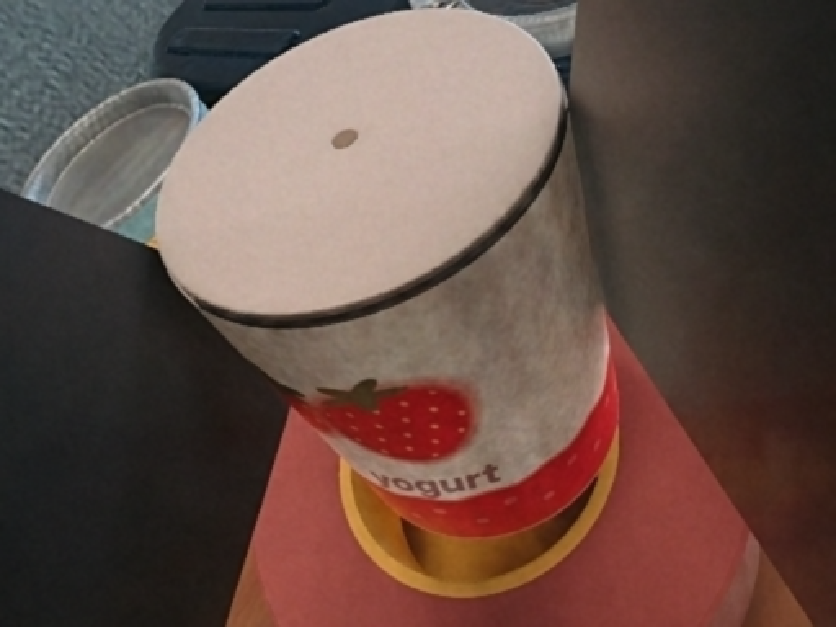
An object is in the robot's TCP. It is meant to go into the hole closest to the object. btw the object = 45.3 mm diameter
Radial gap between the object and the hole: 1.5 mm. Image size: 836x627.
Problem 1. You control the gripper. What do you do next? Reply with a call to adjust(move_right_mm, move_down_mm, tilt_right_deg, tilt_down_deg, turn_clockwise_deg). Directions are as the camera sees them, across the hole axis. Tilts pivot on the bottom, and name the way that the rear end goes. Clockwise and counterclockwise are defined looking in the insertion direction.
adjust(-5.5, 1.8, -5, 2, 0)
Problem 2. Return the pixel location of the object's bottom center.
(482, 409)
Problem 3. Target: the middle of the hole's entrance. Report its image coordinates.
(468, 441)
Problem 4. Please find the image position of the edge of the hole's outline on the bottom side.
(474, 580)
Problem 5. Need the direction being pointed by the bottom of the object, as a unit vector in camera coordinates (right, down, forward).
[0.31, 0.57, 0.76]
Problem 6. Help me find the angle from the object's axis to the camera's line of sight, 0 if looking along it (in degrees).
31 degrees
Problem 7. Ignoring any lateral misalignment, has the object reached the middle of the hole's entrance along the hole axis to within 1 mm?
No
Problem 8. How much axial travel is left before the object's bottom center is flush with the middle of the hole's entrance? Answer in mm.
8 mm
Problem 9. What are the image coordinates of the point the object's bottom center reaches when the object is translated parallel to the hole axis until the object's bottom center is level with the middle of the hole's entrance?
(496, 427)
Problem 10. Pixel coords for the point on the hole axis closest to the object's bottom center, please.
(453, 424)
